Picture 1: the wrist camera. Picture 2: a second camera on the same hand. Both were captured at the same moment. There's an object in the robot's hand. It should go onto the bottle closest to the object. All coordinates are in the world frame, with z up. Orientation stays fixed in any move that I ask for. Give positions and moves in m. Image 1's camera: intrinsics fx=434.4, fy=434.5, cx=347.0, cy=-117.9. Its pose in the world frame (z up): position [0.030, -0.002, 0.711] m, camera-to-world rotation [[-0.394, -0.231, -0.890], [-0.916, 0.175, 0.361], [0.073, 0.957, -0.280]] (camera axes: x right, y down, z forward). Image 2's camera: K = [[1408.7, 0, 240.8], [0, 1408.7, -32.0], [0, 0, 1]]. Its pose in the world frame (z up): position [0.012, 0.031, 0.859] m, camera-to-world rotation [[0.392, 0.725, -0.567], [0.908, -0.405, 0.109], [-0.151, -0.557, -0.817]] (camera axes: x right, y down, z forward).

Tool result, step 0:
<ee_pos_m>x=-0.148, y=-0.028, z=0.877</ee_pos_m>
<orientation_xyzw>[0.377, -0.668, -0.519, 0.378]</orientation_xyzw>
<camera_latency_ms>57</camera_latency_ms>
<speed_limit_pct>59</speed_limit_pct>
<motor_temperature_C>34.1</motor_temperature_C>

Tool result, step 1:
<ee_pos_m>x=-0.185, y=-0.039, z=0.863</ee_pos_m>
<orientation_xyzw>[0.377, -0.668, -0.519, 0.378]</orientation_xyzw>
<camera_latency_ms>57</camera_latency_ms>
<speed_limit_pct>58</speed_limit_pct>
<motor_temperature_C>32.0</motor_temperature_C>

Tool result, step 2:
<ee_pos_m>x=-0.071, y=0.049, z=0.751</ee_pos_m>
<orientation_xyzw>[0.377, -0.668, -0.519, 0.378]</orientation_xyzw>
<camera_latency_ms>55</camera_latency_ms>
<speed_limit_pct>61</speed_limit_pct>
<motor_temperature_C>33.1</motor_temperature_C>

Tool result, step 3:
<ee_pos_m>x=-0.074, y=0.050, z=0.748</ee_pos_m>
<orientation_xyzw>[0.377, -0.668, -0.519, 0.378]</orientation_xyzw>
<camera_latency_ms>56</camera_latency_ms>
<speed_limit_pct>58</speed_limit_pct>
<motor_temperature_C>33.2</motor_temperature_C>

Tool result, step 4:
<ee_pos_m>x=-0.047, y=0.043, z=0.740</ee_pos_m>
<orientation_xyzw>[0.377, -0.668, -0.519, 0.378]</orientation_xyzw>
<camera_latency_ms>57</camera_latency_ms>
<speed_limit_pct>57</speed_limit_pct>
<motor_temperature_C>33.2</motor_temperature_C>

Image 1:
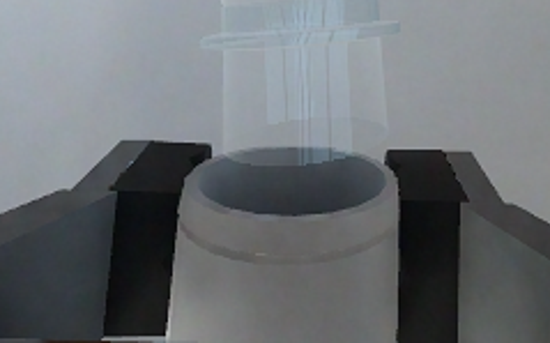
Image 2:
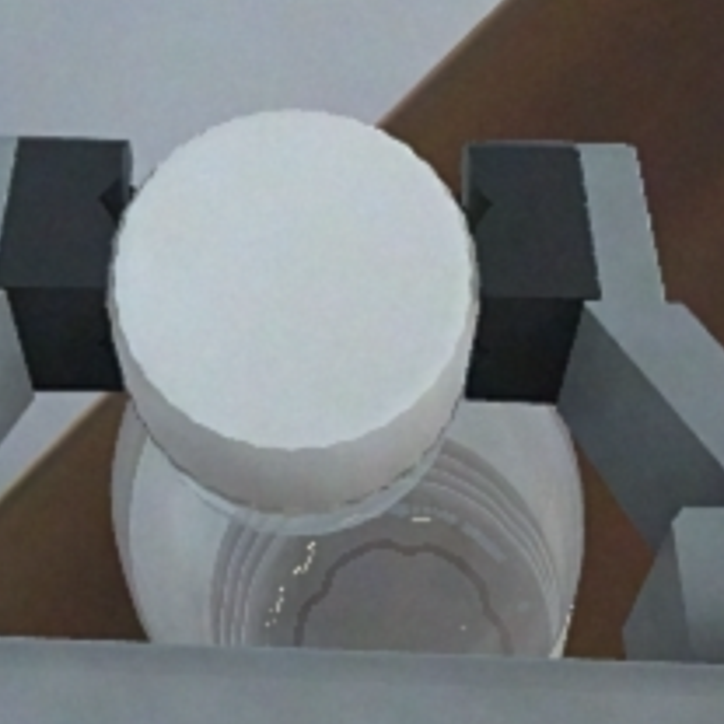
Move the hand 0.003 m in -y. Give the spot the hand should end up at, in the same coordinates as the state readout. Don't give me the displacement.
x=-0.047, y=0.040, z=0.740

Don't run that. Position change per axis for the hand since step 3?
x=0.027, y=-0.007, z=-0.008

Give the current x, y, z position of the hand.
x=-0.047, y=0.043, z=0.740
